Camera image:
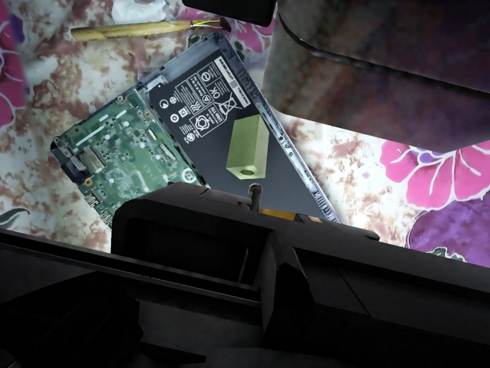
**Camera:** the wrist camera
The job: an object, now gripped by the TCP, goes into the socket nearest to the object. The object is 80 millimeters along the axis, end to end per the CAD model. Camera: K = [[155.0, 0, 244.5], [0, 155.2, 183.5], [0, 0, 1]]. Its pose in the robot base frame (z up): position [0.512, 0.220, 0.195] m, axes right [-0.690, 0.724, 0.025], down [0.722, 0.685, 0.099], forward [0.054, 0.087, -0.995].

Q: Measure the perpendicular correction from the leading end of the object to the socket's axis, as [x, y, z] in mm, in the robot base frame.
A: [5.5, -6.0, -2.3]
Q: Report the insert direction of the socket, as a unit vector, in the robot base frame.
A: [-0.75, -0.53, -0.40]
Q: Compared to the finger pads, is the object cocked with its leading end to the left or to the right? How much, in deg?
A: 0 degrees
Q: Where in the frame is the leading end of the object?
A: [256, 184]
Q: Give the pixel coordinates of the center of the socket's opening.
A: [247, 172]
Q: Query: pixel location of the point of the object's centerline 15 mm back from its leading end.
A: [252, 203]
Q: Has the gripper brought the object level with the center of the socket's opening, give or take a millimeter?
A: No
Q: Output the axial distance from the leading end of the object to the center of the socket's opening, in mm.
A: 9.6 mm
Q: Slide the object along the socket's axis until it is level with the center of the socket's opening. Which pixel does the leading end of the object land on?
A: [258, 172]
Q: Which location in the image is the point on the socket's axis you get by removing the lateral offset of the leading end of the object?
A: [245, 184]
